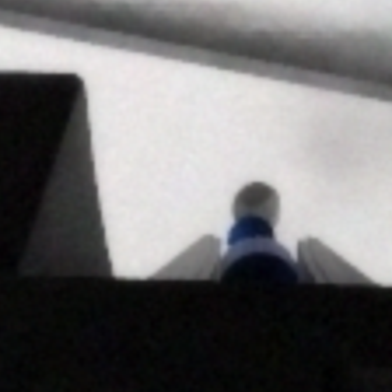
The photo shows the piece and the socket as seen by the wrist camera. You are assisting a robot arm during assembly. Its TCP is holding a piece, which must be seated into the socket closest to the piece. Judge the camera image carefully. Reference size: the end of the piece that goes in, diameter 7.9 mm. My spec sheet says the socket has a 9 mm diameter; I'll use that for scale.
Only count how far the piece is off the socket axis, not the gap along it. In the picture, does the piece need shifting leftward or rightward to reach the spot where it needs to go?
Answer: It needs shifting rightward.

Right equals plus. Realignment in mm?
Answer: 2.1 mm

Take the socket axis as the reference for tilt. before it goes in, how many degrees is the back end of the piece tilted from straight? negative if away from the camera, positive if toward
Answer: +6°

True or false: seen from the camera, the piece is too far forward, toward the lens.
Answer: True

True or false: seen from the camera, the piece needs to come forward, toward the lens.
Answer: False
